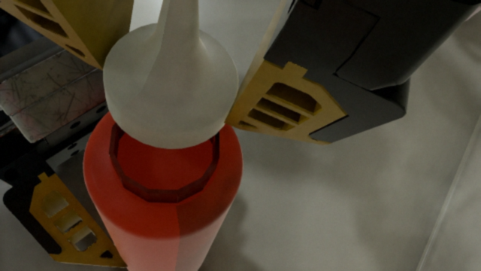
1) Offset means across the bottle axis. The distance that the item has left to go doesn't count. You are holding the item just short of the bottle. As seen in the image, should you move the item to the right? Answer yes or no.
No
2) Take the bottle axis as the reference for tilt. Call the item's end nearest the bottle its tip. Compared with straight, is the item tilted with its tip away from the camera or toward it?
It's tilted with its tip toward the camera.
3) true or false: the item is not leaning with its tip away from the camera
true
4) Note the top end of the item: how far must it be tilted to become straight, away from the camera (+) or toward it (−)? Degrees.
-2°
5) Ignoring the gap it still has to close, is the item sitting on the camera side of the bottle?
No
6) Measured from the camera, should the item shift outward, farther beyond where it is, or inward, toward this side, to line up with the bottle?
Inward
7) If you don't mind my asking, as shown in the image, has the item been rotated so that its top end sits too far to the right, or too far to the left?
Its top end sits 2° too far to the right.
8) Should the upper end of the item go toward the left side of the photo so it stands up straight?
Yes
